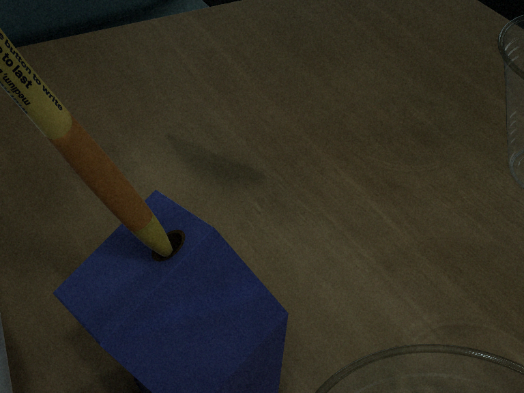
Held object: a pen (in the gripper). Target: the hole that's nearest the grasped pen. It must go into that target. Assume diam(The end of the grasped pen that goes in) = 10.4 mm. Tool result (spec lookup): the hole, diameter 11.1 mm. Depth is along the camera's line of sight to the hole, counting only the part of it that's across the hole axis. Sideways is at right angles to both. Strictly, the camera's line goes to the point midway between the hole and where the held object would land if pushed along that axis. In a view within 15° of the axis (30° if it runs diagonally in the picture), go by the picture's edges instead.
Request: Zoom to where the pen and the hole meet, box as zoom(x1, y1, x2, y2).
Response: zoom(120, 190, 250, 320)
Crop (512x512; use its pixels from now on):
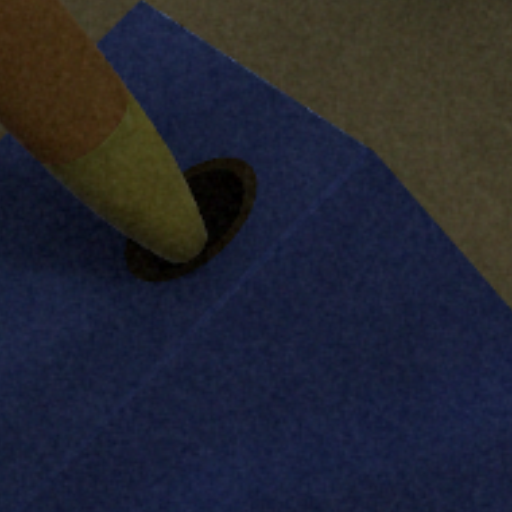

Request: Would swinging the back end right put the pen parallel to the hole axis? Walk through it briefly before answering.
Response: Leading end at [188, 246]
20 mm back along its center line: [54, 91]
If it were straight, that would be at [47, 96]
The difference has a component of 8.1 px right
At about 12.41 px/mm, that's 8.1 / 12.41 = 0.7 mm
Its back end leans asin(0.7 / 20) = 2° that way, so its leading end points left
Final answer: no

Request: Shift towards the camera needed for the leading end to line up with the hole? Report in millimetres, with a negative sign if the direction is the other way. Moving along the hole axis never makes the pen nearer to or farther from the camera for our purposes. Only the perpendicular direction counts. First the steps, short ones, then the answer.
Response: Leading end at [188, 246], hole at [190, 218]
Gap along the axis ≈ 2.1 mm
Pushed straight in, it lands at [203, 262]
Its miss has a component of 40.1 px closer to the camera
Scale that way ≈ 6.41 px/mm
Offset = 40.1 / 6.41 = 6.3 mm
Final answer: -6.3
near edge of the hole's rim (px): [215, 244]
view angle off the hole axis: 57°
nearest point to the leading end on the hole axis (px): [176, 203]
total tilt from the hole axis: 2°
